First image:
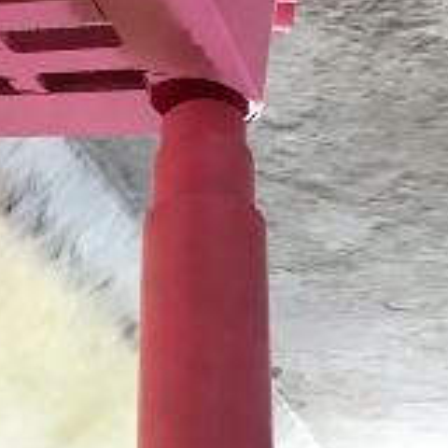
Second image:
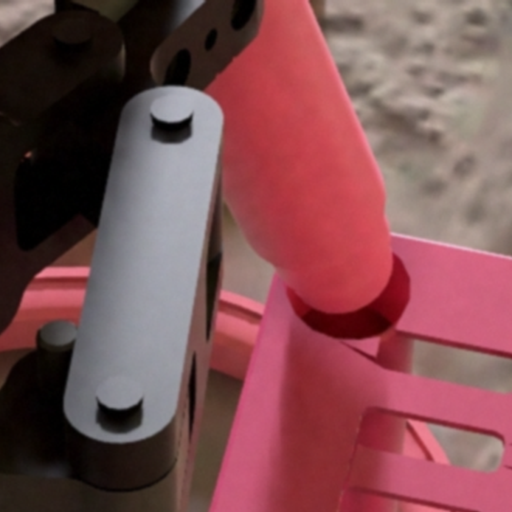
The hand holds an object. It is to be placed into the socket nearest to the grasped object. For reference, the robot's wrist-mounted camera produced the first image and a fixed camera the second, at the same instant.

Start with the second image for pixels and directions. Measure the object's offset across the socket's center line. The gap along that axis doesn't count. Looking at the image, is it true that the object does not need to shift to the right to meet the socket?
No
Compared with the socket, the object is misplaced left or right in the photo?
Left
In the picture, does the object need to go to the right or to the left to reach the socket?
It needs to go to the right.
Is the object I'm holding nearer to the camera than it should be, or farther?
It's farther than it should be.
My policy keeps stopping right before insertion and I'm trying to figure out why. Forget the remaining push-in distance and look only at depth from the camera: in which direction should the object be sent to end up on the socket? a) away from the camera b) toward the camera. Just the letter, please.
b
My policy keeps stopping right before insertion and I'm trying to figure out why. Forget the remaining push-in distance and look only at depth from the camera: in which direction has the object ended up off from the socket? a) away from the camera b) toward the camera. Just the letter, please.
a
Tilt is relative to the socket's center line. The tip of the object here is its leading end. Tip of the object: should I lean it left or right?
Left.
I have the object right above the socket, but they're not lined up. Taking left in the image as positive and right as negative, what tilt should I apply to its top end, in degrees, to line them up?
-13°
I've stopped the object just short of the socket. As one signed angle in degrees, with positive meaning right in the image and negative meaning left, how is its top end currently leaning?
-13°
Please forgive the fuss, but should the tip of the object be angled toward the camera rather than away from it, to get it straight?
Yes
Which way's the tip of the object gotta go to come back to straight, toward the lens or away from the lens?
Toward
